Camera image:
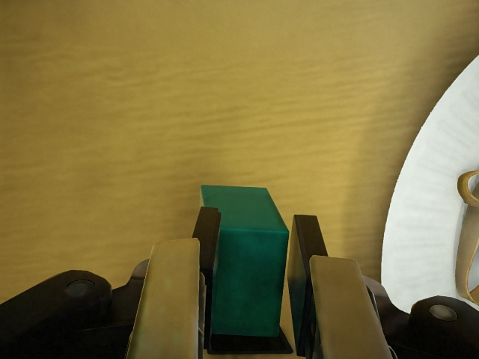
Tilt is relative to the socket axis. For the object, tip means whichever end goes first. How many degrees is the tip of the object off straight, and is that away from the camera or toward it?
14°, away from the camera
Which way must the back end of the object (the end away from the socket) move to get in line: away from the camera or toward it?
Away from the camera
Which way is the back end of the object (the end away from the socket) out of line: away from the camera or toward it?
Toward it
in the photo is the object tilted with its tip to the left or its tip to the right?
left
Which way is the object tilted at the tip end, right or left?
Left
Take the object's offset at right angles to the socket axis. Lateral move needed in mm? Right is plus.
2 mm
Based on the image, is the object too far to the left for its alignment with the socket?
Yes
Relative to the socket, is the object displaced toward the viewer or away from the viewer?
Toward the viewer
